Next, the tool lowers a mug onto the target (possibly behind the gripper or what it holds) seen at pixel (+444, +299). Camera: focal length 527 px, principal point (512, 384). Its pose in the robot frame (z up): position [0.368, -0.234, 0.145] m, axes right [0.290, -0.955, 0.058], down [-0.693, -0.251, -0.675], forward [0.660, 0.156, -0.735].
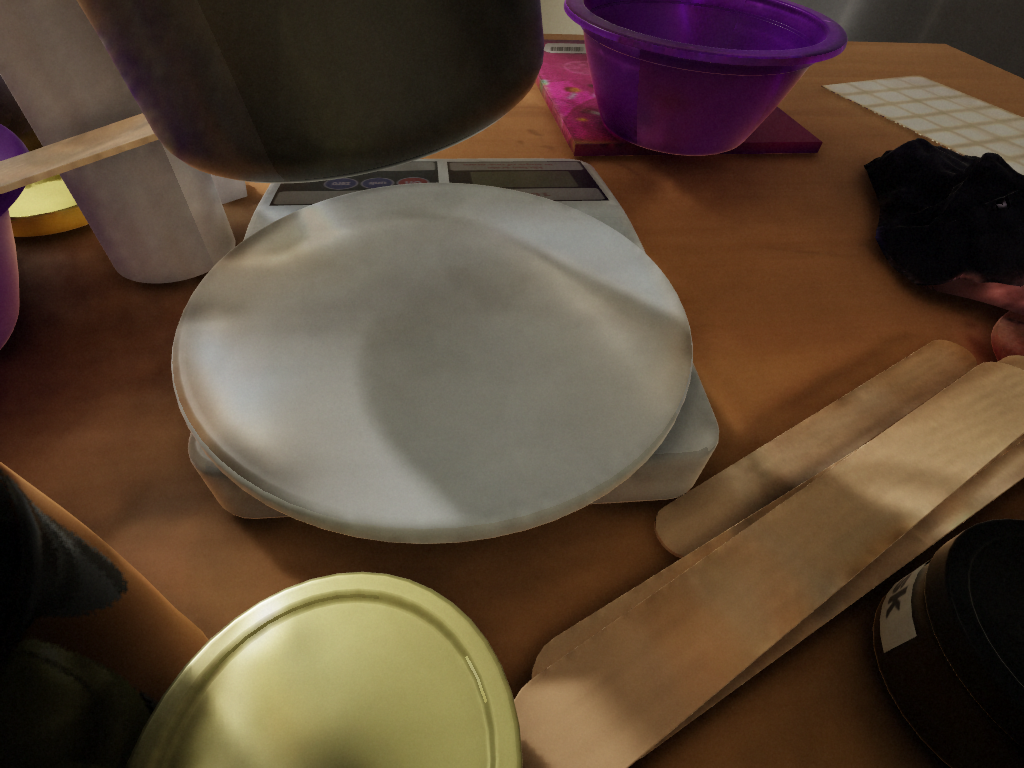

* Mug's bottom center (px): (360, 97)
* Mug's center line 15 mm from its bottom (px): (339, 27)
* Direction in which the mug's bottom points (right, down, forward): [0.11, 0.65, 0.75]
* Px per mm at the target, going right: 3.2
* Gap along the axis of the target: 54.5 mm
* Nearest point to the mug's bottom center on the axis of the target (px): (435, 118)
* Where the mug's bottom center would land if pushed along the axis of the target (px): (386, 276)
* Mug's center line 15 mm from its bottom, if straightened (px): (350, 26)

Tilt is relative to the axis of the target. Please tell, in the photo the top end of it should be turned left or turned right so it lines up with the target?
right

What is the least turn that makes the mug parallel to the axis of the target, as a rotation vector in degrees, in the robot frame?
[9, 4, 0]

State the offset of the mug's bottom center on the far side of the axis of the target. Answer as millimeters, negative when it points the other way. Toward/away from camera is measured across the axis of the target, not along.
+13.7

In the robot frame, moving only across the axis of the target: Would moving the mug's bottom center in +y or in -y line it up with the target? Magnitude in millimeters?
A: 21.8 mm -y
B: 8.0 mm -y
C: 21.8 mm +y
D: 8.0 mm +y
A

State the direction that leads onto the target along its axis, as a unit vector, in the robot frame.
[0.00, 0.00, -1.00]
